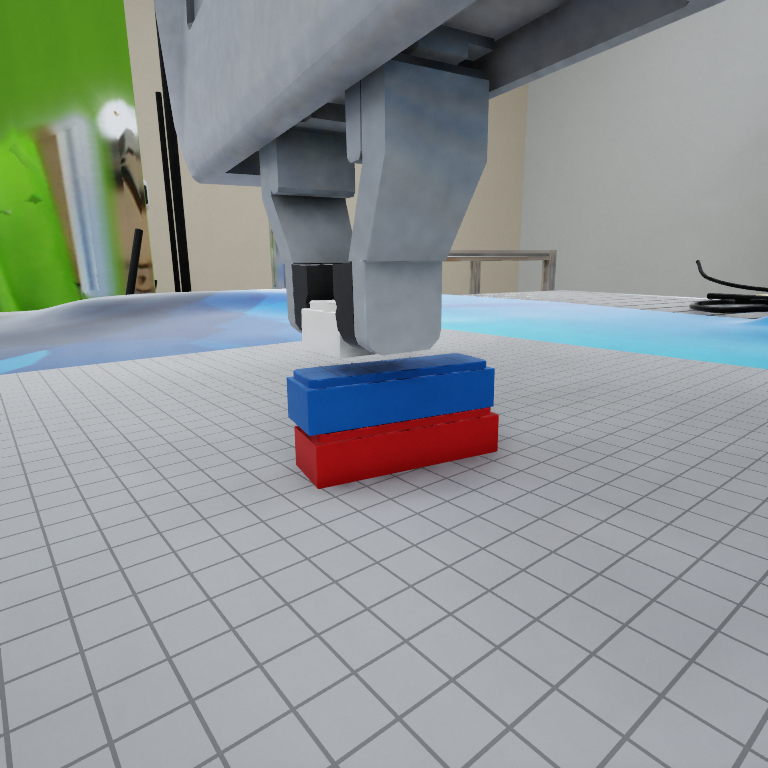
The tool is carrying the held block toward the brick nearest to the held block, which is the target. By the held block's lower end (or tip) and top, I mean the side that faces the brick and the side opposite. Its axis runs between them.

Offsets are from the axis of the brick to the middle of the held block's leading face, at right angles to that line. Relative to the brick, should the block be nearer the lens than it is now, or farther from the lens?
Nearer

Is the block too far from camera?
Yes

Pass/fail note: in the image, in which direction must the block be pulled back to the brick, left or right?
Right
